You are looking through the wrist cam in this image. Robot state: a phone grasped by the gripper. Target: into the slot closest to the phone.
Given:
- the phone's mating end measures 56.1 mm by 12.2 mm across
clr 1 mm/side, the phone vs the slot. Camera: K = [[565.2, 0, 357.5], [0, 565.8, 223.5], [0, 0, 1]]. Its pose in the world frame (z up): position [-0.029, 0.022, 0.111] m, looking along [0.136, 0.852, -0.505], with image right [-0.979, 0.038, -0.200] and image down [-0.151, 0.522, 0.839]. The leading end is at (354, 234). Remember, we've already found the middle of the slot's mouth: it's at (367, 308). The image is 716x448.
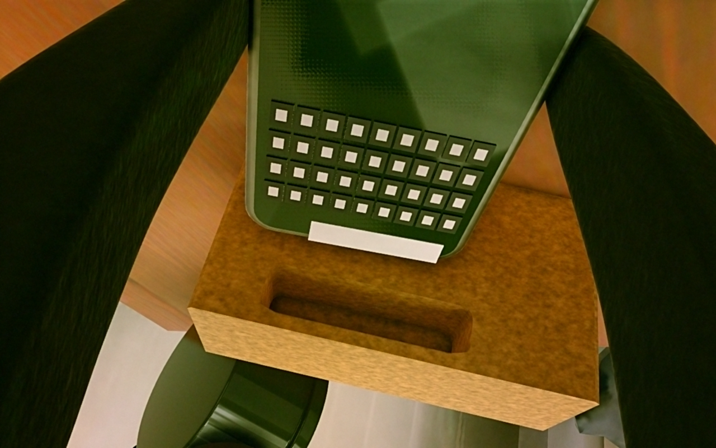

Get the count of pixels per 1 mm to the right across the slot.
3.7
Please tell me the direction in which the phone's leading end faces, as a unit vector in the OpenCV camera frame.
[-0.16, 0.67, 0.72]
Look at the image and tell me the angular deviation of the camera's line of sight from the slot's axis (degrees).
22
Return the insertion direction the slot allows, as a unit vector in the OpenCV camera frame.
[-0.10, 0.49, 0.86]
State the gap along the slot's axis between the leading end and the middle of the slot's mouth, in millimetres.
16.0
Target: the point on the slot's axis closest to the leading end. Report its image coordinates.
(375, 284)
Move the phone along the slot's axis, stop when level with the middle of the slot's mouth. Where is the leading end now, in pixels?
(349, 261)
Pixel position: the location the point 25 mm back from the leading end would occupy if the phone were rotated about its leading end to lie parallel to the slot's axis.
(366, 180)
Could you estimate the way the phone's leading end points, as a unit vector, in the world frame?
[0.15, 0.96, 0.23]
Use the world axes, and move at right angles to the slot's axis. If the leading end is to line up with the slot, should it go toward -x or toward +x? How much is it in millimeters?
7.8 mm -x
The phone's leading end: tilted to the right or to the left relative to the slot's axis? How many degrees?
0°
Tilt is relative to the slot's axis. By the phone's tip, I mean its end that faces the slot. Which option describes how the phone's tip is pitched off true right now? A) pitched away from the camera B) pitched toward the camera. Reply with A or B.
B
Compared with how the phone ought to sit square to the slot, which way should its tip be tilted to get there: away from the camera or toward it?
Away from the camera
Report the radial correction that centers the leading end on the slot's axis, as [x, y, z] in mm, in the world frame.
[-7.8, 1.1, 12.6]
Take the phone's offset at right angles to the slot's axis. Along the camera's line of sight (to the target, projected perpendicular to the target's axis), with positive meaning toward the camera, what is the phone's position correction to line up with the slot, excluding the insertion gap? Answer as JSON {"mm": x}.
{"mm": 12.4}
